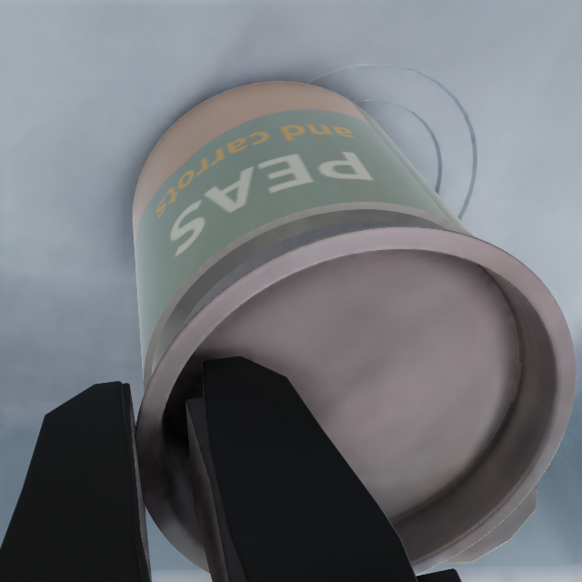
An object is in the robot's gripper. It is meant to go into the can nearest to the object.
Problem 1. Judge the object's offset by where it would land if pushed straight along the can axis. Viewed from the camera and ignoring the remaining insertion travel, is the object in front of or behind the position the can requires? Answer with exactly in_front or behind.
in_front

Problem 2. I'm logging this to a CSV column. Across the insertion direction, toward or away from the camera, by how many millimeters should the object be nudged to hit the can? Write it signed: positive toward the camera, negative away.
-0.9

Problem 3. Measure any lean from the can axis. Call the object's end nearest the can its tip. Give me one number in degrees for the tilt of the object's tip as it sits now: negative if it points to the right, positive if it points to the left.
+3°

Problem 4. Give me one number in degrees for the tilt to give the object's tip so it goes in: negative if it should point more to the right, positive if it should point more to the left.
-3°

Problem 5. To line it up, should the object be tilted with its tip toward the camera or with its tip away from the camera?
Tilt it 7° with its tip toward the camera.

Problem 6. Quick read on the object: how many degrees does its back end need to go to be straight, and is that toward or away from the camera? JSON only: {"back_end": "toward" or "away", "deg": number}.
{"back_end": "away", "deg": 7}
